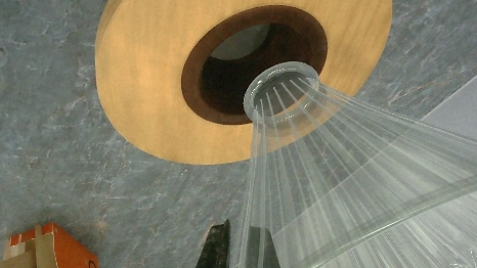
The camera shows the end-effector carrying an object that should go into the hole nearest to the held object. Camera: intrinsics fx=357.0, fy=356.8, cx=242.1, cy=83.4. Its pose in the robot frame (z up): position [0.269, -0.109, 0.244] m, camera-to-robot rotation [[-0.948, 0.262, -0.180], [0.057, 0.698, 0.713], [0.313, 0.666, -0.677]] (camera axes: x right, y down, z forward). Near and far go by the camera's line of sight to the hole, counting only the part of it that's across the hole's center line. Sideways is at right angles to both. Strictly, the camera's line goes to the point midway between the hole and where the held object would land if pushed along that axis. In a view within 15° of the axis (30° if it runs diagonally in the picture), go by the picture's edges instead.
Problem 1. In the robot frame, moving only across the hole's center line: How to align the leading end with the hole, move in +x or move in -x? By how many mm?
8.2 mm +x
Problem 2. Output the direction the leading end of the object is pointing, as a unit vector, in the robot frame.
[-0.01, 0.06, -1.00]
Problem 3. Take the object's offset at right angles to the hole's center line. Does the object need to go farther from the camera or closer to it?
Closer to the camera, by 12.2 mm.
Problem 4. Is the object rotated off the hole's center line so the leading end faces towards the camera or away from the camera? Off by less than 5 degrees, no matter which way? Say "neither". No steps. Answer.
neither
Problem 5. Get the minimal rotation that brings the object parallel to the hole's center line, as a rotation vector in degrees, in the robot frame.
[-4, 0, 0]
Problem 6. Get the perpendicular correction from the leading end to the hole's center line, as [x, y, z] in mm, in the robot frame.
[8.2, -10.0, 0.0]
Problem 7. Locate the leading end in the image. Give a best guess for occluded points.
(281,93)
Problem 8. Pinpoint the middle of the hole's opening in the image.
(257,73)
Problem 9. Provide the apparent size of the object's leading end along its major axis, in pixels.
81
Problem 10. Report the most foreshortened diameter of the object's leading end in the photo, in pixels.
54
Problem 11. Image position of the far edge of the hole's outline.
(275,104)
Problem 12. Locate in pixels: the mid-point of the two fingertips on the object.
(239,267)
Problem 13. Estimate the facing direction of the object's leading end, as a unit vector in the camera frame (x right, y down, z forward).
[-0.30, -0.62, 0.72]
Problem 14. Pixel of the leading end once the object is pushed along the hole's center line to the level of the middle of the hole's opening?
(276,85)
